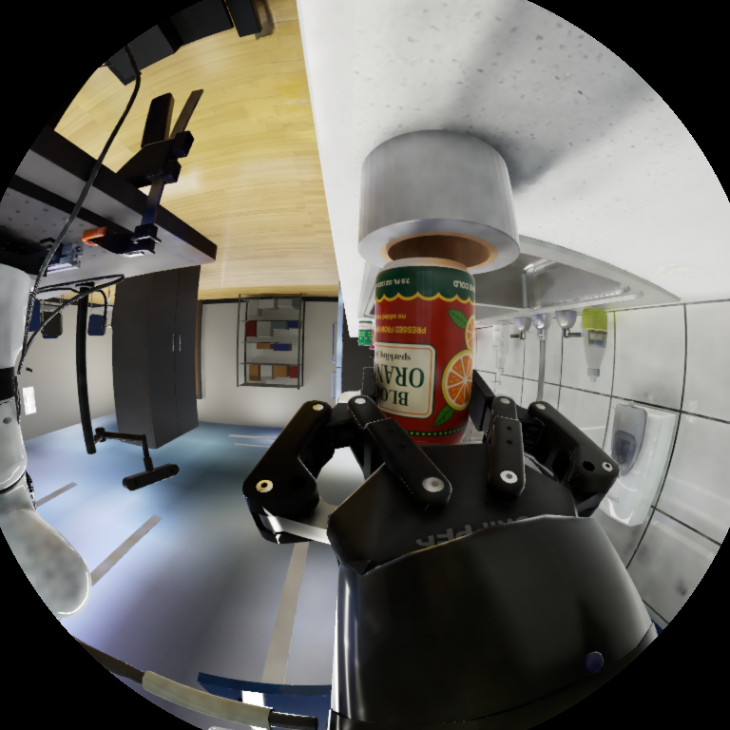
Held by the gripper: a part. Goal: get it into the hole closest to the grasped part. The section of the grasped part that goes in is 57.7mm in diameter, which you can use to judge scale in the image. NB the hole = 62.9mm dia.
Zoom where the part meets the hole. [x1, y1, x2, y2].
[270, 170, 630, 530]
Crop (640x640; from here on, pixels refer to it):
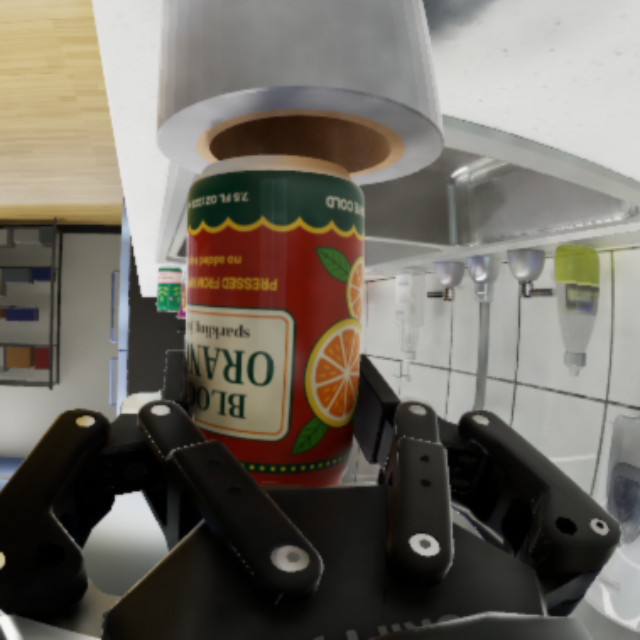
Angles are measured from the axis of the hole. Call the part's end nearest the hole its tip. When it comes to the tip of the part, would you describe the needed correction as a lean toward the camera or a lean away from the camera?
Away
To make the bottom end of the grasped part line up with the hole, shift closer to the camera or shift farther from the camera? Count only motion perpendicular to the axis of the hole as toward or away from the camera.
farther
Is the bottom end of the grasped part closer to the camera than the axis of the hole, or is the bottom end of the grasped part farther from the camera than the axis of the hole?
closer
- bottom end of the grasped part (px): [275, 172]
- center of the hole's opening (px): [300, 151]
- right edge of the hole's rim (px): [389, 154]
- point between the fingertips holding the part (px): [265, 372]
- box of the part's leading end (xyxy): [201, 152, 350, 187]
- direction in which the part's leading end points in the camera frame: [0.02, -0.99, -0.12]
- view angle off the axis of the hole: 70°
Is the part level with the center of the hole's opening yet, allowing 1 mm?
no
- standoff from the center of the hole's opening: 10.0 mm
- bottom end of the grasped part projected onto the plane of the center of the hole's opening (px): [275, 144]
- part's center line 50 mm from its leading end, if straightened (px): [274, 324]
